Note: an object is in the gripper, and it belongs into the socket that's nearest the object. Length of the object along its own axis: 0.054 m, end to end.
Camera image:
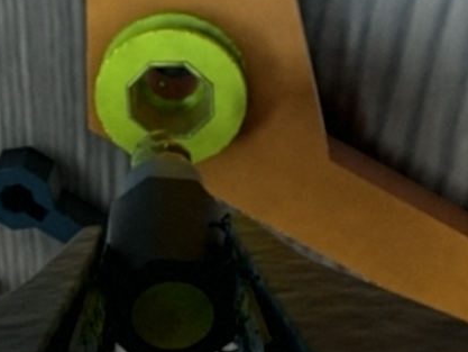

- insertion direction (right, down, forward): [0.12, -0.50, 0.86]
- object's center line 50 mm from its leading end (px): (171, 302)
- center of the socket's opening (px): (170, 101)

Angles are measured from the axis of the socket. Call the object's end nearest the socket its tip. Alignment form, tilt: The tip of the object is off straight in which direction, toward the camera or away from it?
The tip is off straight by 3° away from the camera.
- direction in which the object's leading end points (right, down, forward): [0.01, -0.46, 0.89]
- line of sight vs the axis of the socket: 28°
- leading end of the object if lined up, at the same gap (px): (161, 154)
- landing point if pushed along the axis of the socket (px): (169, 101)

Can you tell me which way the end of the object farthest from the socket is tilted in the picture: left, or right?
Right

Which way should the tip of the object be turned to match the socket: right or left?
Right
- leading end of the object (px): (161, 154)

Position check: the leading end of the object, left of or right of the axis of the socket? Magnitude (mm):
0 mm
